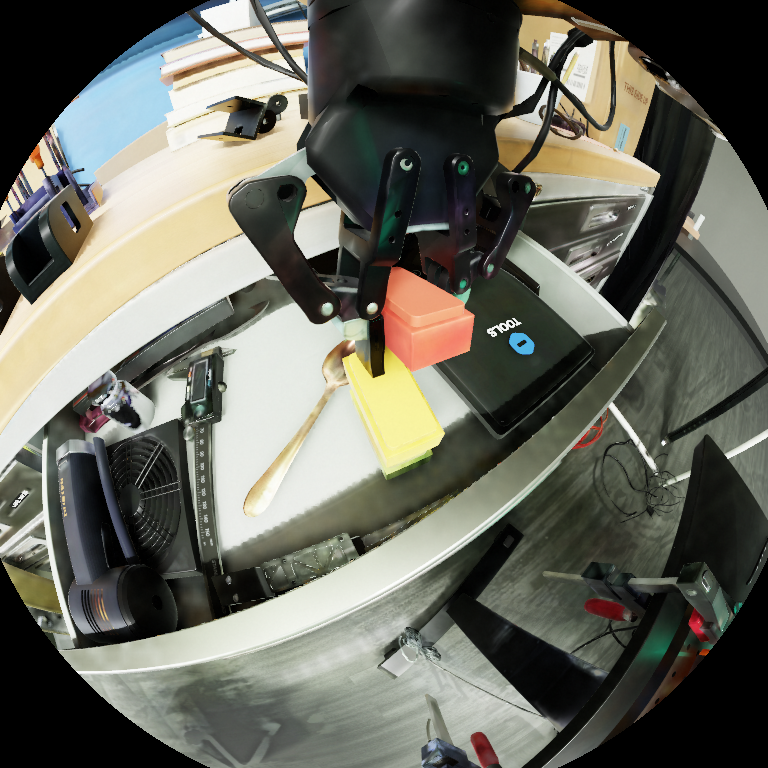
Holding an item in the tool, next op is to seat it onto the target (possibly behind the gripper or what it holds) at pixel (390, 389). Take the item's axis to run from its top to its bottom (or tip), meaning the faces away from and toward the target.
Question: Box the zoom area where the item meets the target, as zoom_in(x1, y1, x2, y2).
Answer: zoom_in(260, 240, 560, 540)
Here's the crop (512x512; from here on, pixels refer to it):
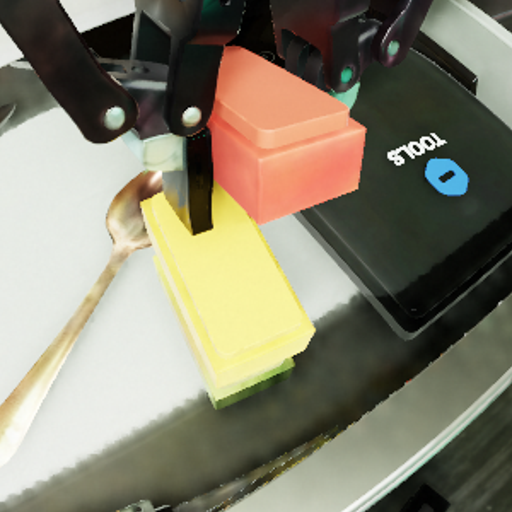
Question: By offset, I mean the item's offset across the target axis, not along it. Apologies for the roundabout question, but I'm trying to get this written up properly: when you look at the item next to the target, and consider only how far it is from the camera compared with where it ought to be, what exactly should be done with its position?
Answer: Move it closer to the camera
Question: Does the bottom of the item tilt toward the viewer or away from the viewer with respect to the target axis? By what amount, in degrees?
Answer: 19° toward
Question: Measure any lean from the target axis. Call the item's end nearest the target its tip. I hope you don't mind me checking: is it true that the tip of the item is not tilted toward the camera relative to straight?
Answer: No
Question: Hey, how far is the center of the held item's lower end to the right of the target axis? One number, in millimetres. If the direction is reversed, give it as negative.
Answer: 5.9
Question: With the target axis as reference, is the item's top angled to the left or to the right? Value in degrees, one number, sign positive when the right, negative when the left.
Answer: -4
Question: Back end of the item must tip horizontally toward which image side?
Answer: Right
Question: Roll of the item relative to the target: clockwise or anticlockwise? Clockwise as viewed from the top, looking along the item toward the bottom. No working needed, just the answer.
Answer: anticlockwise
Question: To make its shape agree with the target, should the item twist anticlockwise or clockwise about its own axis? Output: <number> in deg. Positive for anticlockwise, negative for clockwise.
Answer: -4
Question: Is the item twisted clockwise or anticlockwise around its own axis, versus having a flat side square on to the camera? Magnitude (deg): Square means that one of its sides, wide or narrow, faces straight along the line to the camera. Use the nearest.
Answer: 31° anticlockwise
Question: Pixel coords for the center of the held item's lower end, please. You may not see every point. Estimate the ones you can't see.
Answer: (248, 152)
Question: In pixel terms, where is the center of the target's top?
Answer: (222, 254)
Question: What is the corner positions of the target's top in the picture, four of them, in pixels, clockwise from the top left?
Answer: (146, 196), (224, 169), (308, 321), (220, 359)
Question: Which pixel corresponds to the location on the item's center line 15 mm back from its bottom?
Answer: (248, 107)
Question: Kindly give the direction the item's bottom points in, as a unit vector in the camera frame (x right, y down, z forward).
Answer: [0.05, 0.75, 0.66]
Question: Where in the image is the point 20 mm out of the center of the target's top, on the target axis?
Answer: (223, 218)
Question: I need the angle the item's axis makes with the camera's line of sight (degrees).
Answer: 60
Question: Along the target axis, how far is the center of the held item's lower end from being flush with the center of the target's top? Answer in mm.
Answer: 16.8 mm
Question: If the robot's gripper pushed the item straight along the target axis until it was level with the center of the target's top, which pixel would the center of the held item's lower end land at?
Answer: (245, 185)
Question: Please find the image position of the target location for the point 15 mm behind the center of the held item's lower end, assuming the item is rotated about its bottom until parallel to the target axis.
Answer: (251, 117)
